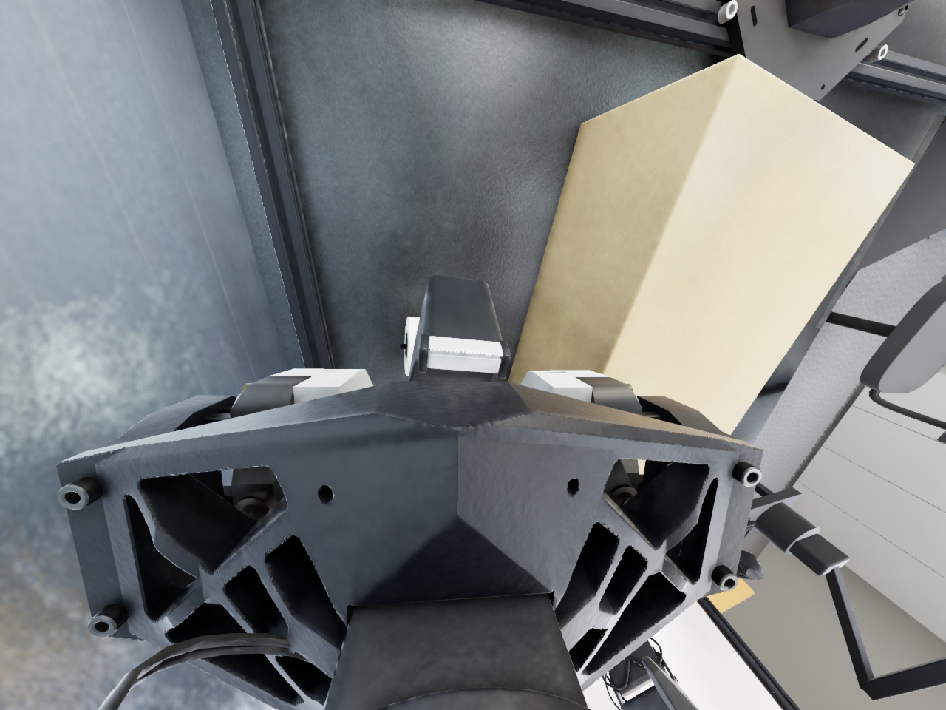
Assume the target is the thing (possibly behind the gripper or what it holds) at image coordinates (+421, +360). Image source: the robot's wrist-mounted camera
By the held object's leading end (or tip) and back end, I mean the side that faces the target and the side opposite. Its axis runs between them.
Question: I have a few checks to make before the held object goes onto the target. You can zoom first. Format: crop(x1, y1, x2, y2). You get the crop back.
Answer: crop(320, 180, 640, 500)
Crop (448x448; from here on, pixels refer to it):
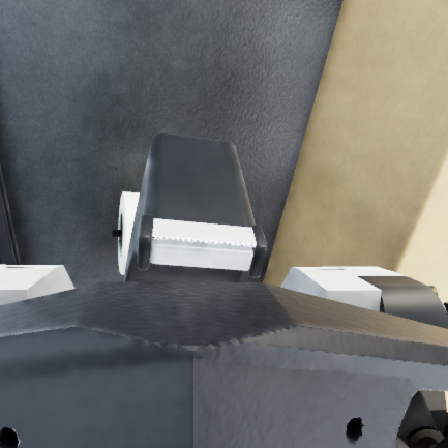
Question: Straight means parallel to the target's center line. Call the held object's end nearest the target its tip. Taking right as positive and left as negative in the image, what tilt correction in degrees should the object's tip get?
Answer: -12°
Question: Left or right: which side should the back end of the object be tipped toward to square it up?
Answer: Right
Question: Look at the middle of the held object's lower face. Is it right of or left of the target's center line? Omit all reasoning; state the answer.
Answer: Right
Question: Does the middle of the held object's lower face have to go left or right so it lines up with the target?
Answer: Left
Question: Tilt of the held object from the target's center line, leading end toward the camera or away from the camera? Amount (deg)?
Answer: Toward, 8 deg
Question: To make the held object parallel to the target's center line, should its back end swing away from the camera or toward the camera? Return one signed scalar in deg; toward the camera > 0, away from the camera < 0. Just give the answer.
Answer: 8
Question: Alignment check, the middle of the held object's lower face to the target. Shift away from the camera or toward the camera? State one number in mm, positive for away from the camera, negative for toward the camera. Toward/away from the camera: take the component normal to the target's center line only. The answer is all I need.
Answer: -3.0
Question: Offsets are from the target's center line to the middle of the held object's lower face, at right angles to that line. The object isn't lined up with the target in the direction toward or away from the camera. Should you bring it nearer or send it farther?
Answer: Nearer
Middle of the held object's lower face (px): (175, 285)
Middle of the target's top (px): (142, 252)
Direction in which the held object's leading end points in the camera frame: [-0.08, -0.60, 0.80]
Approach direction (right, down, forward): [-0.26, -0.43, 0.86]
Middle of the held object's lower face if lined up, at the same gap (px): (150, 287)
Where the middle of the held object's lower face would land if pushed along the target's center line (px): (163, 251)
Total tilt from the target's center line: 15 deg
